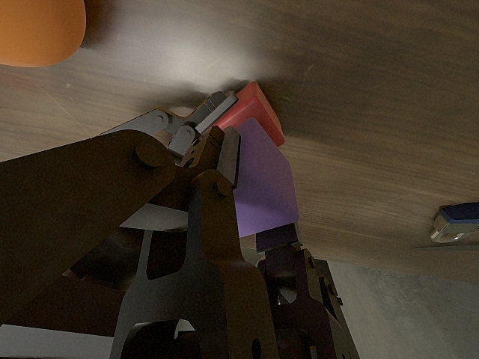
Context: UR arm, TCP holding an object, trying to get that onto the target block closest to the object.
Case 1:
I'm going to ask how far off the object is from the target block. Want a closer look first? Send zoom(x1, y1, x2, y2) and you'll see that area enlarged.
zoom(120, 60, 330, 270)
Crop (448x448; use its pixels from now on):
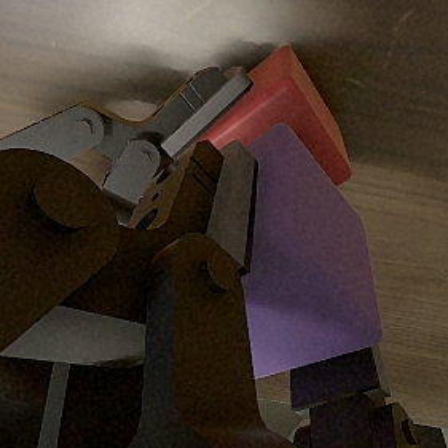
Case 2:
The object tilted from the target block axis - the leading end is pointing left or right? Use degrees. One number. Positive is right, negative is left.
2.8
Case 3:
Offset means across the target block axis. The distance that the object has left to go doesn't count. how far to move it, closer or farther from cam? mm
closer, 2.6 mm
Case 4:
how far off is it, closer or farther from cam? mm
farther, 2.6 mm
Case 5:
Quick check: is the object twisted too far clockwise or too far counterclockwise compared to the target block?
counterclockwise
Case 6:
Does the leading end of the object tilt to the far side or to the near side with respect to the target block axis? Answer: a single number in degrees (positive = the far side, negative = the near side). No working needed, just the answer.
-3.5
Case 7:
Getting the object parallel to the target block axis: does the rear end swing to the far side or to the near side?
near side
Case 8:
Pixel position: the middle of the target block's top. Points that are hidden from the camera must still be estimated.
(272,166)
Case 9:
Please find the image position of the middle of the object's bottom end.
(269,209)
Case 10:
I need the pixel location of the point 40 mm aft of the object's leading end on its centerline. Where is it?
(257,323)
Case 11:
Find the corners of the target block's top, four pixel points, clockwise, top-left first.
(188,154), (288,77), (354,178), (261,231)
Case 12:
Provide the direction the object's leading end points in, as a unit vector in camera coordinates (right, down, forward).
[0.09, -0.71, 0.69]
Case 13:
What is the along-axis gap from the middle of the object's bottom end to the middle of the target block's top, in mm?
21.5 mm
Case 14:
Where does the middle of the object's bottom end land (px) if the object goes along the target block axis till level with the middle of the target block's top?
(270,173)
